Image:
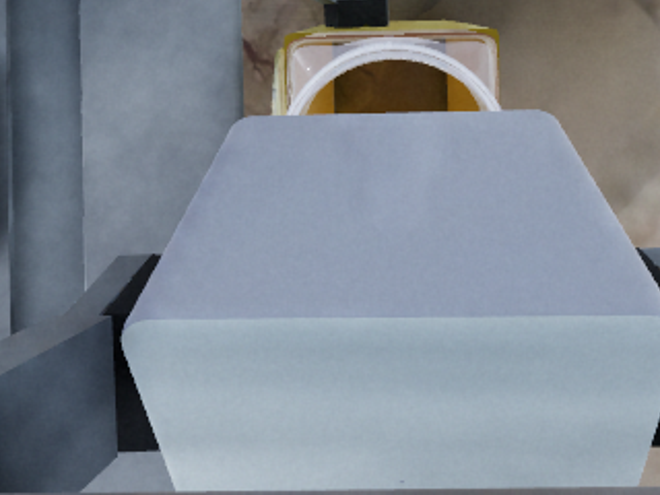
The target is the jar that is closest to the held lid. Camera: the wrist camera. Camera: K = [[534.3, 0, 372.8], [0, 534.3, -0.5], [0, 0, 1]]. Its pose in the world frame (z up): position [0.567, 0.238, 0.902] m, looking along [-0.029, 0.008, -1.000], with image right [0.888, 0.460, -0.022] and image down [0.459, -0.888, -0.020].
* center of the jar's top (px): (395, 170)
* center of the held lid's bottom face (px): (396, 233)
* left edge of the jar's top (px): (276, 176)
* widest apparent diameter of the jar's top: 242 px
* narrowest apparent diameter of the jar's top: 236 px
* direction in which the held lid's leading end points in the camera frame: [0.02, -0.42, 0.91]
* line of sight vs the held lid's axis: 48°
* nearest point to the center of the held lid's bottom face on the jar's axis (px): (397, 196)
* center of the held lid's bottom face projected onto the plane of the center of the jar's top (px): (394, 202)

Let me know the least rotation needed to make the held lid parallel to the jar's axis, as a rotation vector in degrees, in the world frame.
[-23, -12, 0]

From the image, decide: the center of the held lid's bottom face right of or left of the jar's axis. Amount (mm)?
left, 0.5 mm

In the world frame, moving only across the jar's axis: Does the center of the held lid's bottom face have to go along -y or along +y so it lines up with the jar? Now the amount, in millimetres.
+y, 5.6 mm

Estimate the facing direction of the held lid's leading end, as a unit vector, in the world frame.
[-0.20, 0.39, -0.90]

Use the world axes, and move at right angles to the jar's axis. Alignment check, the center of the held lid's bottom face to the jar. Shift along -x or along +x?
-x

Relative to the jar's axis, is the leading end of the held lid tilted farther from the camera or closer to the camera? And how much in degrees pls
closer, 26°

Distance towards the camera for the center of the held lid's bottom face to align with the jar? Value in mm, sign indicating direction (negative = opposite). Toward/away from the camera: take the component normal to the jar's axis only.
6.3

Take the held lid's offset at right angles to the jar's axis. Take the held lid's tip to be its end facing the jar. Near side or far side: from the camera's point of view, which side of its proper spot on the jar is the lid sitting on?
Far side
